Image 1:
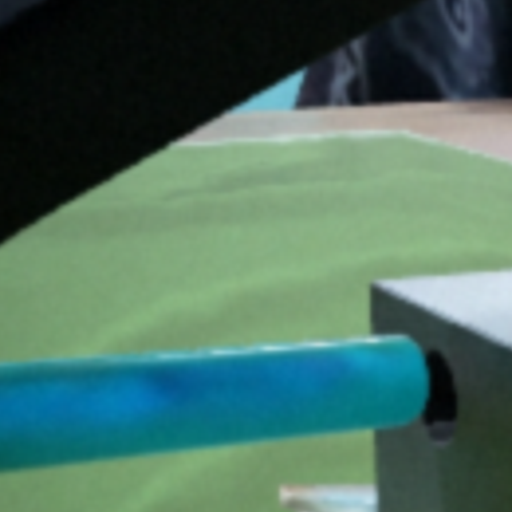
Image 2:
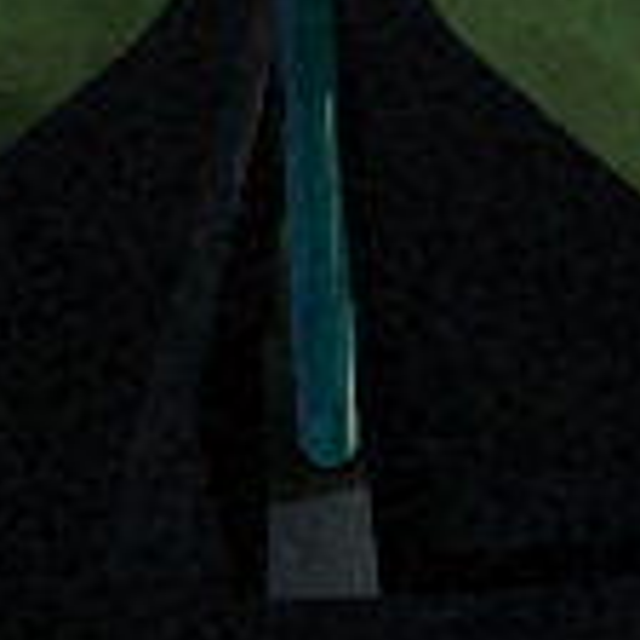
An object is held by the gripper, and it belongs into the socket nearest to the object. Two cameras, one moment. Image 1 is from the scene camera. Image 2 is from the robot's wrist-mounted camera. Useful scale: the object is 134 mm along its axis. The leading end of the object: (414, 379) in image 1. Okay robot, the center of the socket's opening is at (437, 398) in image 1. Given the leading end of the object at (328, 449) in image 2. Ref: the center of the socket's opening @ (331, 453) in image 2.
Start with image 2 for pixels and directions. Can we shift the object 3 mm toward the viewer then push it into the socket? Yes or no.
No. That move goes the wrong way. Move the object 3 mm away from the viewer. Then guide it straight in.

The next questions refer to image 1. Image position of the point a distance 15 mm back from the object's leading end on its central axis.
(243, 395)

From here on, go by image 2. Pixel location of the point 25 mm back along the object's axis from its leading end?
(320, 274)

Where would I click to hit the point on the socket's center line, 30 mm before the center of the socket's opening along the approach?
(319, 242)

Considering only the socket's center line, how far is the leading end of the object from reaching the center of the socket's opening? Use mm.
3 mm

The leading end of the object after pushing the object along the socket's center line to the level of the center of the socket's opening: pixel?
(329, 466)

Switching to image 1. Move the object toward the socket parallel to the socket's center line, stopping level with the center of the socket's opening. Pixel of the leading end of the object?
(442, 375)

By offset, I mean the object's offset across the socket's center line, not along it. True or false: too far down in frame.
False

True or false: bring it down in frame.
True

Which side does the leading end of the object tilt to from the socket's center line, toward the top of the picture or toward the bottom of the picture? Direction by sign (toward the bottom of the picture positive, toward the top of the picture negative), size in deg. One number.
2

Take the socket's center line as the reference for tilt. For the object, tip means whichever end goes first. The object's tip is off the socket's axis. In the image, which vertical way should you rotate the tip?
Up
